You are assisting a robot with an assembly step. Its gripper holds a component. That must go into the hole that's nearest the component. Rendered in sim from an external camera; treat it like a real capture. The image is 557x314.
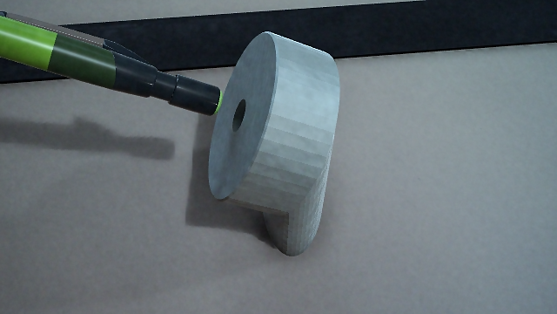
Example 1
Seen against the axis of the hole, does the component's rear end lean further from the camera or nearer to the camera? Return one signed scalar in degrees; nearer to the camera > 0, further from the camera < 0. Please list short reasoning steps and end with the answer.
If it were straight, the component would be seen about 76° from end-on
It's seen about 76° from end-on
Its rear end leans 76 - 76 = 0°
So: 0
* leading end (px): (219, 103)
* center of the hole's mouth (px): (239, 115)
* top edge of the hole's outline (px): (243, 98)
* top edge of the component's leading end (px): (223, 91)
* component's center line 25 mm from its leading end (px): (143, 80)
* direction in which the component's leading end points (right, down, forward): [0.90, 0.25, 0.36]
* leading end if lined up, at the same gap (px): (219, 109)
